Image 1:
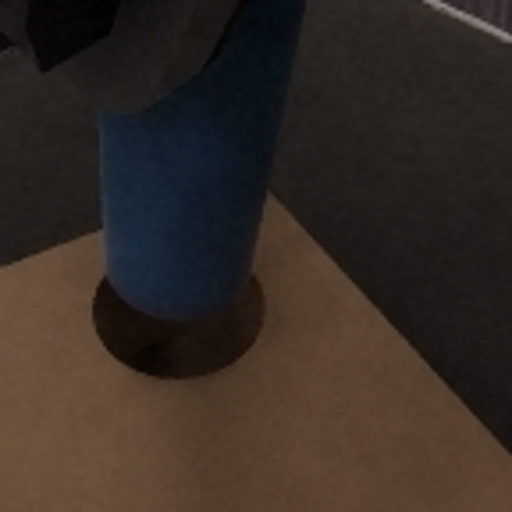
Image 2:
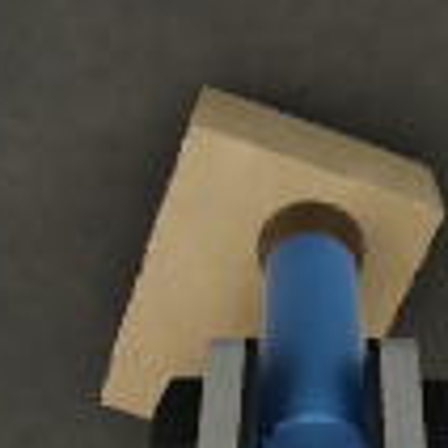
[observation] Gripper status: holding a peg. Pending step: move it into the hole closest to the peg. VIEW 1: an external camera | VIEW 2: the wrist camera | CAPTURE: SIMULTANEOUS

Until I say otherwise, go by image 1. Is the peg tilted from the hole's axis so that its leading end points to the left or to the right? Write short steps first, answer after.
Leading end at (178, 261)
20 mm back along its center line: (190, 118)
If it were straight, that would be at (174, 111)
The difference has a component of 15.9 px to the right
At about 11.3 px/mm, that's 15.9 / 11.3 = 1.4 mm
Its back end leans asin(1.4 / 20) = 4° that way, so its leading end points to the left
Answer: left
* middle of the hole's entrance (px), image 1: (179, 304)
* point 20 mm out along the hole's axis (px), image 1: (176, 174)
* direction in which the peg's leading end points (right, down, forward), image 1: [-0.11, 0.66, 0.74]
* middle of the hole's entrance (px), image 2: (310, 251)
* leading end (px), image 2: (310, 269)
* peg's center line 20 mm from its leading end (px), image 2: (311, 335)
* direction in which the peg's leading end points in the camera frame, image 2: [0.02, -0.62, 0.78]
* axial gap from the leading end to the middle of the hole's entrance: 7.6 mm
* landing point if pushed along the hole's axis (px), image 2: (310, 251)
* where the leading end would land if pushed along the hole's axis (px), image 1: (179, 305)
